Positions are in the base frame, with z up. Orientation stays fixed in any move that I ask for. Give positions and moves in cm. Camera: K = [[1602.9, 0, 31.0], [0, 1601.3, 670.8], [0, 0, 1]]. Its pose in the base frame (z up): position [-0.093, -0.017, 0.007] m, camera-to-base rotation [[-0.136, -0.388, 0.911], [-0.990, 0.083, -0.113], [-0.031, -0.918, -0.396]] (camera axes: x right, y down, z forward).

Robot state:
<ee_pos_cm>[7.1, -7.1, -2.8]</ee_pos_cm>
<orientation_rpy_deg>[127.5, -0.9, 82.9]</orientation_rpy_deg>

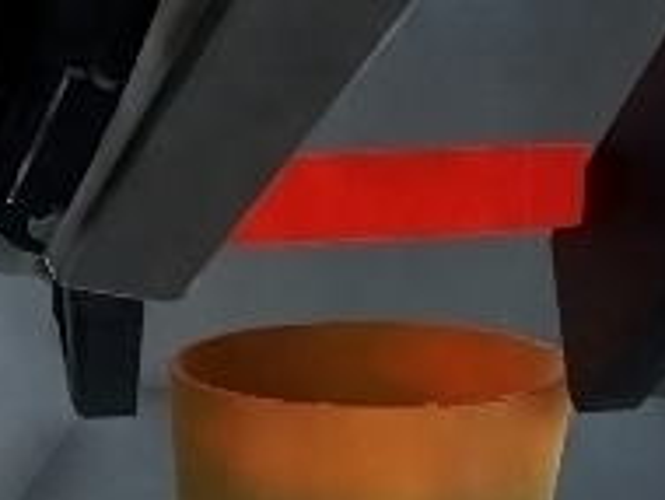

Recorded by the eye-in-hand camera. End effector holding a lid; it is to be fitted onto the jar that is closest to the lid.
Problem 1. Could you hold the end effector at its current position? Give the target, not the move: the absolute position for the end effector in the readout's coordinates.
[7.1, -7.1, -2.8]

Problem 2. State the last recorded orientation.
[127.5, -0.9, 82.9]
